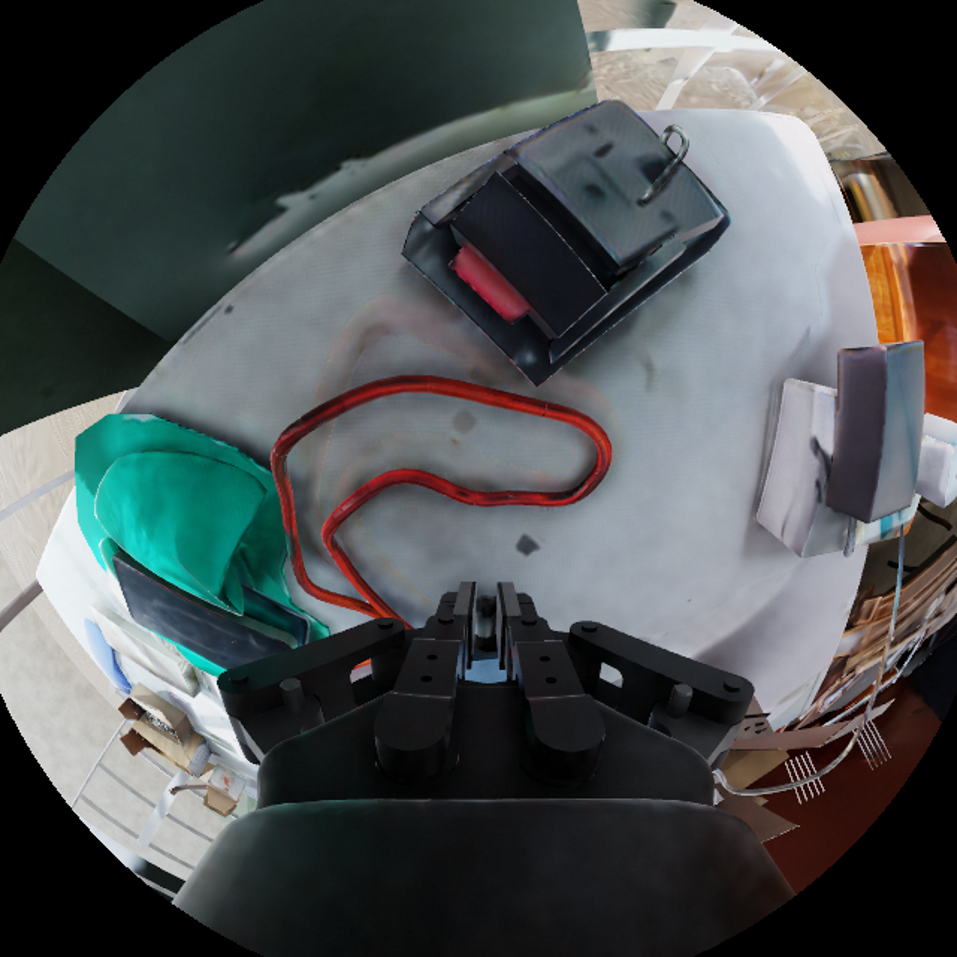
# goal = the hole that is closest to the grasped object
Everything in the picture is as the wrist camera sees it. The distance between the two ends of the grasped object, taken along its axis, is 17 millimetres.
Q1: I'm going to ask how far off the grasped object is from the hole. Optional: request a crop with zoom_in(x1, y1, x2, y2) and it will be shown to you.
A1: zoom_in(430, 550, 580, 700)
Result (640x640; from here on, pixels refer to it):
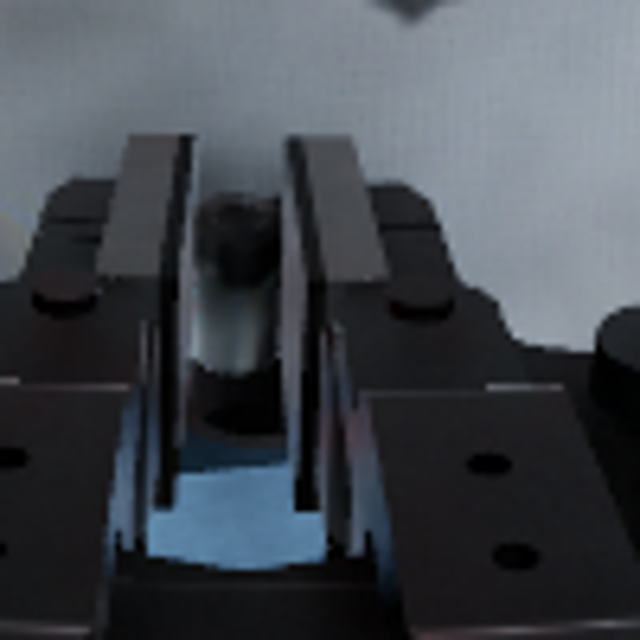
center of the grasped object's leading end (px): [234, 353]
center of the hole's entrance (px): [252, 387]
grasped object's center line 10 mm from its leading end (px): [236, 277]
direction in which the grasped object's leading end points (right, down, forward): [-0.02, 0.97, 0.23]
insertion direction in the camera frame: [-0.01, 0.93, 0.37]
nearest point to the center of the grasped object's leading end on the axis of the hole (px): [253, 370]
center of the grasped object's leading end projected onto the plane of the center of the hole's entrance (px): [233, 370]

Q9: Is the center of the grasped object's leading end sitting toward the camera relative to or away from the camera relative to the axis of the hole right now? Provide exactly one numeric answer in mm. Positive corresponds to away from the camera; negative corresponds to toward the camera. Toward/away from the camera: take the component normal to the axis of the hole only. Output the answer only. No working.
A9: +2.4

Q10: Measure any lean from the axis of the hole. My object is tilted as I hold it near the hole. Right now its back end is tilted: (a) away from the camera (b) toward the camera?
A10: a

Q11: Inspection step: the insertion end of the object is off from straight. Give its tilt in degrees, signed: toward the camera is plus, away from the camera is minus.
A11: 8.5°
